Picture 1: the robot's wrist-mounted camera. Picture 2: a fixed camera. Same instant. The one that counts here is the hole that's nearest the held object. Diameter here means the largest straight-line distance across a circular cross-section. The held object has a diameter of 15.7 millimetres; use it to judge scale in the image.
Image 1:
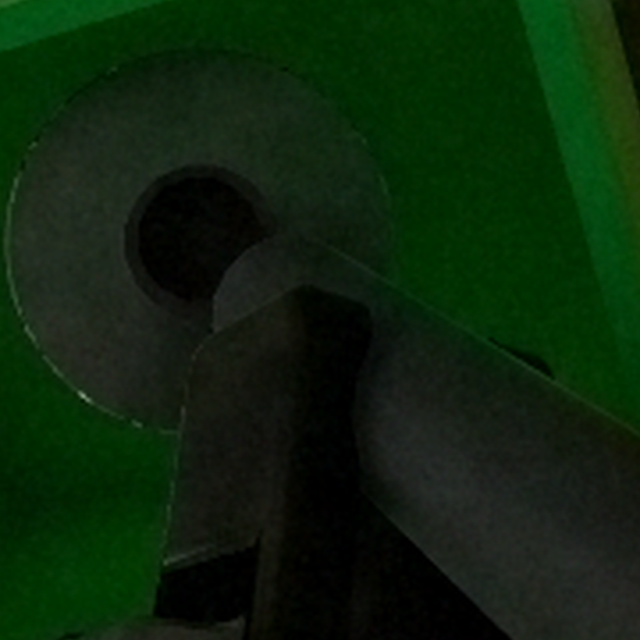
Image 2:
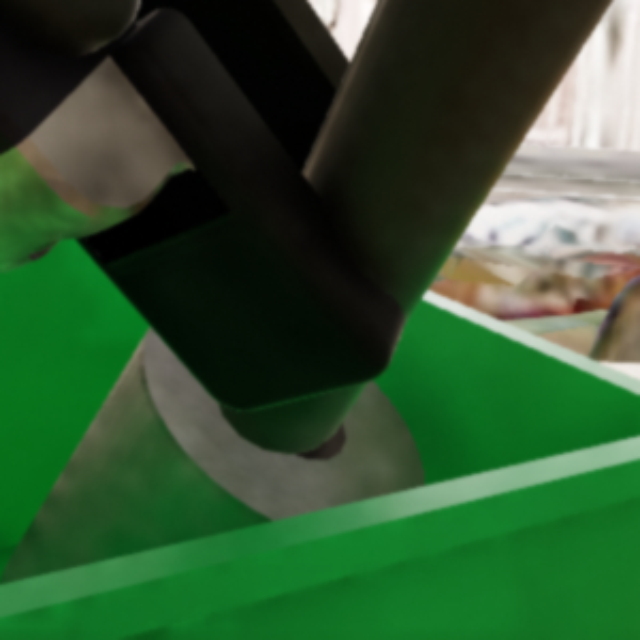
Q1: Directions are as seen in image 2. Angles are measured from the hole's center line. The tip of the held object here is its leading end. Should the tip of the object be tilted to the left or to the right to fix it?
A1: The tip should be tilted to the left.
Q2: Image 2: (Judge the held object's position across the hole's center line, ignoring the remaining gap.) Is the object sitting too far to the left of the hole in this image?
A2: Yes
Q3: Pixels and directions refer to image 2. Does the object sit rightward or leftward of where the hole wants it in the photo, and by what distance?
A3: Leftward, 2 mm
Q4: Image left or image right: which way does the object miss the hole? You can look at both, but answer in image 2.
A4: Image left
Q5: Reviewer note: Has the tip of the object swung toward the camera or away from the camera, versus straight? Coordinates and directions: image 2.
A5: The tip has swung 22° away from the camera.
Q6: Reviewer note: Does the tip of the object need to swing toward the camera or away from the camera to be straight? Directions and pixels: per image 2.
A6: The tip needs to swing 22° toward the camera.
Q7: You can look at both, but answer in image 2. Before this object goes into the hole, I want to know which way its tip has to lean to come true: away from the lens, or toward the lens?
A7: Toward the lens
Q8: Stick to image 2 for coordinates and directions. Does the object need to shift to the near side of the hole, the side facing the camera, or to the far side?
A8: far
